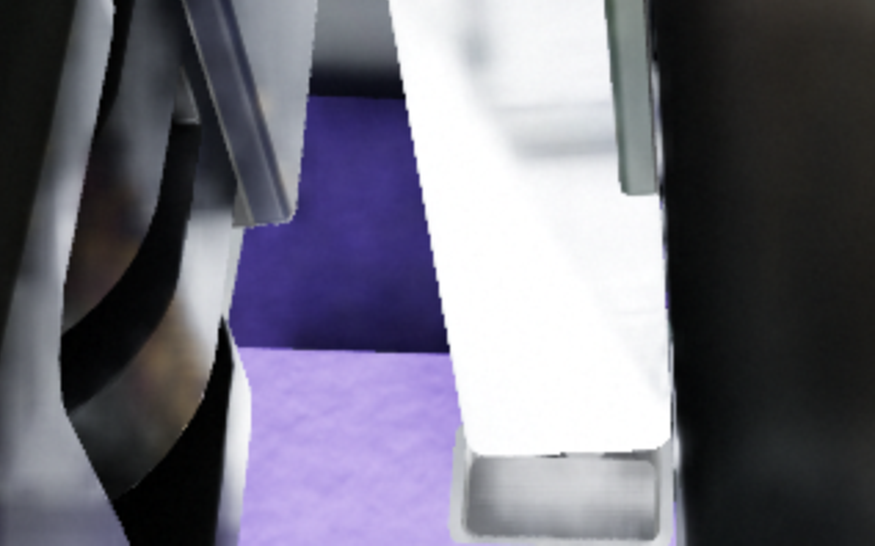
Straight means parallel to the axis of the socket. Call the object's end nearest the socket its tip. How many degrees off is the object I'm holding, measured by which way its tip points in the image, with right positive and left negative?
4°
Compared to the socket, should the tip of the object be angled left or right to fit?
Left.
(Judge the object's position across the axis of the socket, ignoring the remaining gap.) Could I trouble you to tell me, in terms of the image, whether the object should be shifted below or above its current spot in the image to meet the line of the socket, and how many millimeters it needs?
Below, 2 mm
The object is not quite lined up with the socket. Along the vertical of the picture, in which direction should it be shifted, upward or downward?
Downward
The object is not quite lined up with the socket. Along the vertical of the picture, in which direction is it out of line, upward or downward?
Upward
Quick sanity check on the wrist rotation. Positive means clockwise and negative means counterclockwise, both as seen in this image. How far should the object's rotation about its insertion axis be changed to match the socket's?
5°
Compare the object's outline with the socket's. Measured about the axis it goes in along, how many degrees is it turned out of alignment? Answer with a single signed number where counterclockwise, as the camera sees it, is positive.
+5 degrees
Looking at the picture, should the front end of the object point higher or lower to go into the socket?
higher
